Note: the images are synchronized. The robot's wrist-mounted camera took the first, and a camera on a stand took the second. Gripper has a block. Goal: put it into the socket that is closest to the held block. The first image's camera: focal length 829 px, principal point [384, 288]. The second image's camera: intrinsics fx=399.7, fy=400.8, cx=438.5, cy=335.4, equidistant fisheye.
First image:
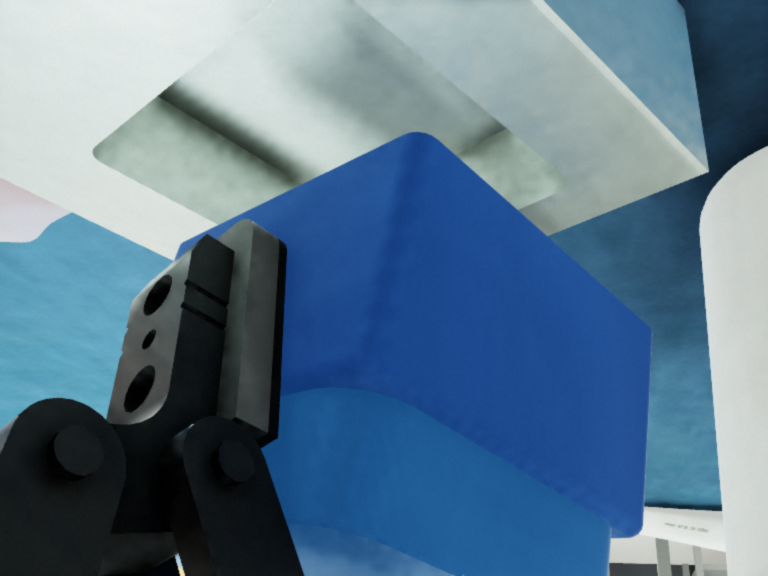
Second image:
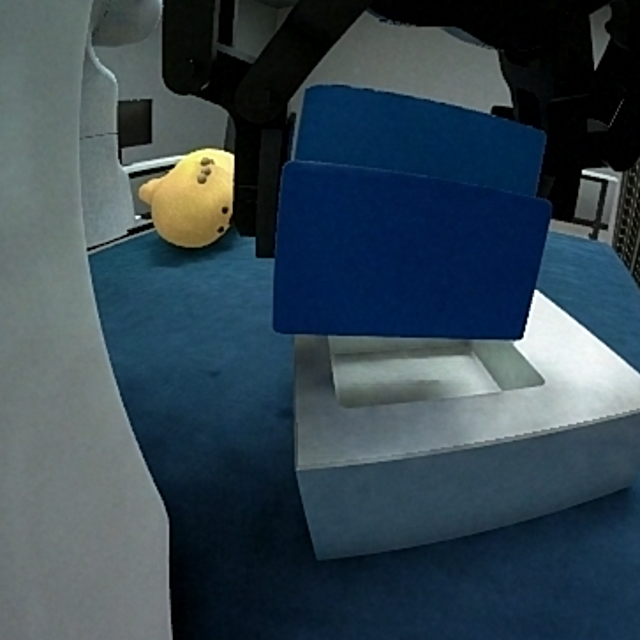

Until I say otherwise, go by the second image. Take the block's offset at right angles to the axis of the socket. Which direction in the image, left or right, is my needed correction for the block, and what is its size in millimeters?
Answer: Right, 13.7 mm

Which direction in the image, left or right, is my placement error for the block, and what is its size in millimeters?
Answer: Left, 13.7 mm

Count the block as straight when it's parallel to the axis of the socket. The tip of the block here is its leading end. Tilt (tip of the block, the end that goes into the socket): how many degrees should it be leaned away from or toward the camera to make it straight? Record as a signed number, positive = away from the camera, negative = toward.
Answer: 6°

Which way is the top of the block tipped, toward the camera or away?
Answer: away

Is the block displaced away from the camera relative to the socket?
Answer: No

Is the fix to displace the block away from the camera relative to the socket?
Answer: Yes

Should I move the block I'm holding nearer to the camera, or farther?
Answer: I should move it farther.

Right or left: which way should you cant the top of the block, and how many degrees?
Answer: Left, 4 degrees

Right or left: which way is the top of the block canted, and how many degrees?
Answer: Right, 4 degrees

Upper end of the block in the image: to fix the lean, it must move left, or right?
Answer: left
